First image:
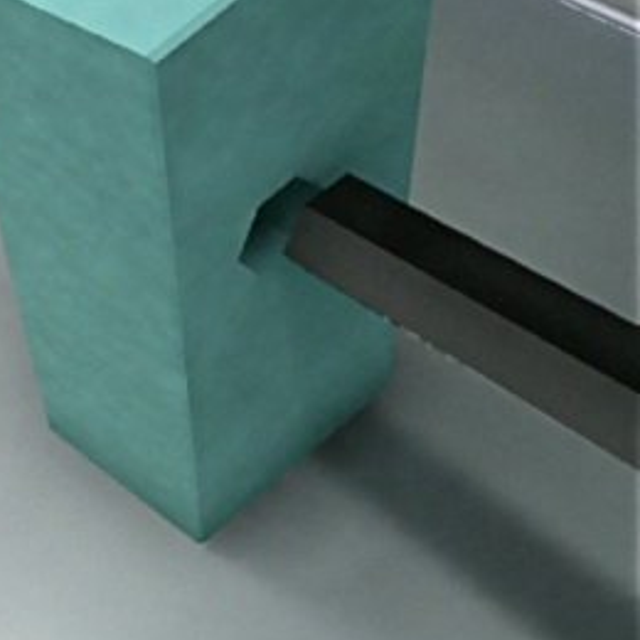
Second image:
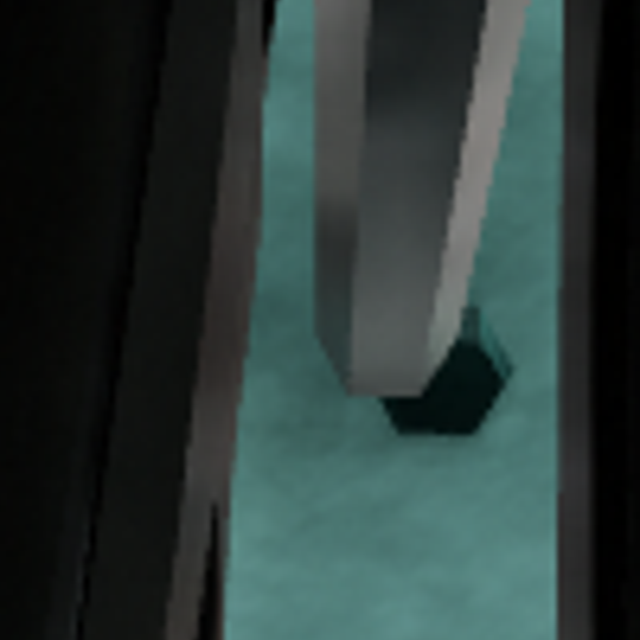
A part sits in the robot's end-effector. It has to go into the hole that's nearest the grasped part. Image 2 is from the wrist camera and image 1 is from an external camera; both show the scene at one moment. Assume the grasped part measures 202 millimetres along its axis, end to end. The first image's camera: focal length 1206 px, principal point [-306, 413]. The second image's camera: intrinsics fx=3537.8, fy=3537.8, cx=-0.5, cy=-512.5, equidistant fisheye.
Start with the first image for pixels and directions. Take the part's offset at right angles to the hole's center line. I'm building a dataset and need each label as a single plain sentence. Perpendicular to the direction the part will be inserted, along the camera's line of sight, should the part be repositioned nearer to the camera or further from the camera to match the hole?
It should be repositioned nearer to the camera.

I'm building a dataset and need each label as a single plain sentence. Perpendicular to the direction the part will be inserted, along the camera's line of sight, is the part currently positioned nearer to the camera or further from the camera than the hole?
It is positioned further from the camera.

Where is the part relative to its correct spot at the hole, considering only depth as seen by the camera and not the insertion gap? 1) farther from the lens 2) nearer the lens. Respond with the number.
1

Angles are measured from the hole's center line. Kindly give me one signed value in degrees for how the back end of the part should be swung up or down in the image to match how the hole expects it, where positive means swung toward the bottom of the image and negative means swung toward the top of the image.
-2°

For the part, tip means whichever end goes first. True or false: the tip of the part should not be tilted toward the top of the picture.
True

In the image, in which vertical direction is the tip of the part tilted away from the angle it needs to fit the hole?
Up

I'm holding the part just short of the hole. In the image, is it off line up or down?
up

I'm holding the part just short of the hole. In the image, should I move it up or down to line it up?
down

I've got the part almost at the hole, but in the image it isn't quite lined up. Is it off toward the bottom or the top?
top

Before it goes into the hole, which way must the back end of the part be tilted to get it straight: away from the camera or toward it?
The back end must be tilted 2° away from the camera.
